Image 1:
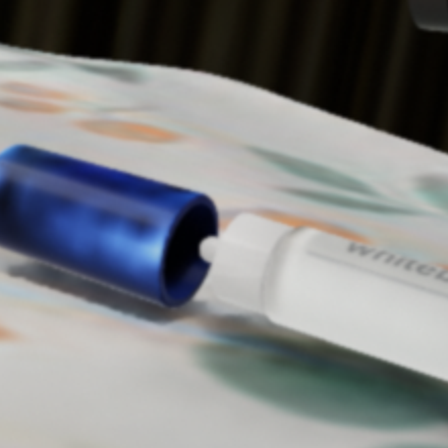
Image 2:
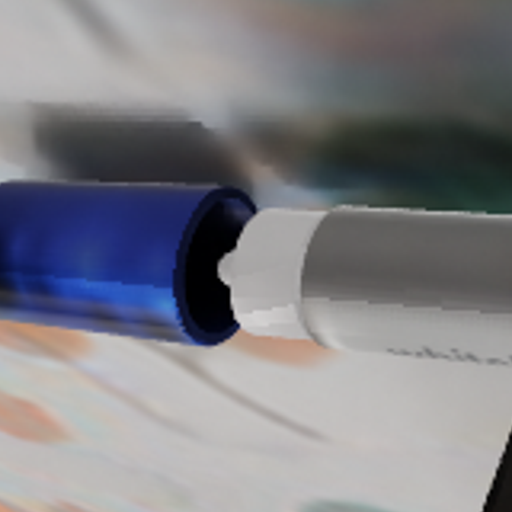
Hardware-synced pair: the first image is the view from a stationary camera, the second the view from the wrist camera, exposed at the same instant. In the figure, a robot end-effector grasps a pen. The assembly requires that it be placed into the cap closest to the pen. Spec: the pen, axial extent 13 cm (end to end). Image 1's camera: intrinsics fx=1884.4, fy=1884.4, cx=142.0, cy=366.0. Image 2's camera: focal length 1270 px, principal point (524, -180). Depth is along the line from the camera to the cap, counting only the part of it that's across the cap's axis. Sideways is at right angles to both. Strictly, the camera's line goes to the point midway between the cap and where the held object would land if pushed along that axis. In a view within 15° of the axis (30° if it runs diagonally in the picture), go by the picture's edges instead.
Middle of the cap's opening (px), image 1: (189, 252)
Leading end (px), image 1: (201, 246)
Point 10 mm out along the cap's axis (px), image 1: (253, 272)
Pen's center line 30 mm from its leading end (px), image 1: (398, 309)
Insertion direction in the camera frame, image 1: [-0.84, -0.30, 0.45]
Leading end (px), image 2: (221, 267)
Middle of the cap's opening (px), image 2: (223, 265)
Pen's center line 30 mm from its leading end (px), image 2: (482, 287)
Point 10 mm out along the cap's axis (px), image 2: (304, 271)
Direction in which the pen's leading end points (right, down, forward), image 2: [-0.93, 0.06, 0.36]
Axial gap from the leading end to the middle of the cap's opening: 0.9 mm
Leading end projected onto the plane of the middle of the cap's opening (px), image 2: (214, 267)
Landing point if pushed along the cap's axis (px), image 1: (196, 244)

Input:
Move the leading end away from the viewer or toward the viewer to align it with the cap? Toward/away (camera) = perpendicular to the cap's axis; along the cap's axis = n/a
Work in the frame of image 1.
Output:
Toward

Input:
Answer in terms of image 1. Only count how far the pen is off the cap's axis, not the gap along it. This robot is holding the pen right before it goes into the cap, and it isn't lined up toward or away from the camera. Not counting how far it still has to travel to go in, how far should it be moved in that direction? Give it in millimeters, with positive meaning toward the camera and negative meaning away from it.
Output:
+1.1 mm

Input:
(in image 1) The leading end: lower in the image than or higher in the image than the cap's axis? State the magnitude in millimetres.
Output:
Higher, 1.3 mm

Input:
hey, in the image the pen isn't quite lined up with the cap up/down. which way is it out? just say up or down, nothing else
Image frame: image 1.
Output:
up

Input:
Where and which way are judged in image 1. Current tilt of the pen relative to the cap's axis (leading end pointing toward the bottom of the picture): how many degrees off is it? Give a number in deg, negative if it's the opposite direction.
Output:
0

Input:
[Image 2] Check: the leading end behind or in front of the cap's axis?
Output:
In front

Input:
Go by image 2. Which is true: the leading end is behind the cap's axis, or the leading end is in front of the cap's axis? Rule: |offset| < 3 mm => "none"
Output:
none
